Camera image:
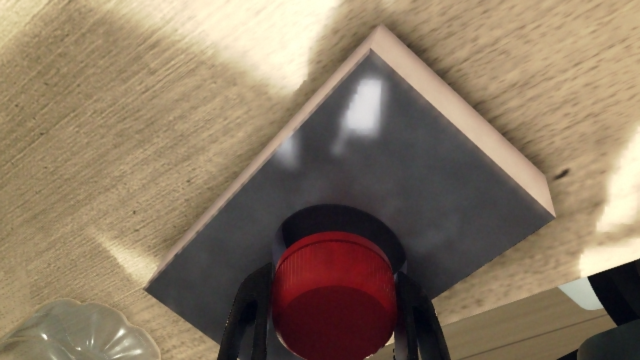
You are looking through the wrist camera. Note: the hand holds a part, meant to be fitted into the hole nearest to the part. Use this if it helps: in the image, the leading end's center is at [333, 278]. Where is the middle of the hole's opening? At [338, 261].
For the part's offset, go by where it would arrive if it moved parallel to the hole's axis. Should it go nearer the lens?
Yes

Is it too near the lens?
No

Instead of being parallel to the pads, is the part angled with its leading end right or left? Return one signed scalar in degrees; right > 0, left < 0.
1

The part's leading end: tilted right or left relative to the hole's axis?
left

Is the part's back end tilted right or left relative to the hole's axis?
right
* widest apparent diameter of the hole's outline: 137 px
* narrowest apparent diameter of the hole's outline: 105 px
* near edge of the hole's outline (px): [353, 207]
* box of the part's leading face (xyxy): [274, 231, 392, 321]
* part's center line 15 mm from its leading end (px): [334, 320]
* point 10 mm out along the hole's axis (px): [330, 286]
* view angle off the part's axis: 41°
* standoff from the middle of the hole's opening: 5 mm
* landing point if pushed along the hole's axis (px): [337, 266]
